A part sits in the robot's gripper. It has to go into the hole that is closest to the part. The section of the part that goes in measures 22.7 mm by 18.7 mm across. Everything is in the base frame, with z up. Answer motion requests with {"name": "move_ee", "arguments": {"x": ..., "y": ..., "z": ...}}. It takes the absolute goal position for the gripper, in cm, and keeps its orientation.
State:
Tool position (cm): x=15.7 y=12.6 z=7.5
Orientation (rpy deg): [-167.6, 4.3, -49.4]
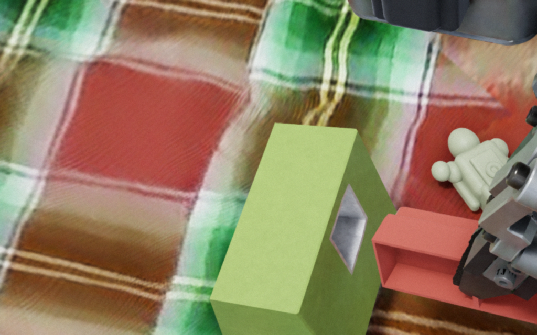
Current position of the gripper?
x=15.7 y=12.6 z=7.5
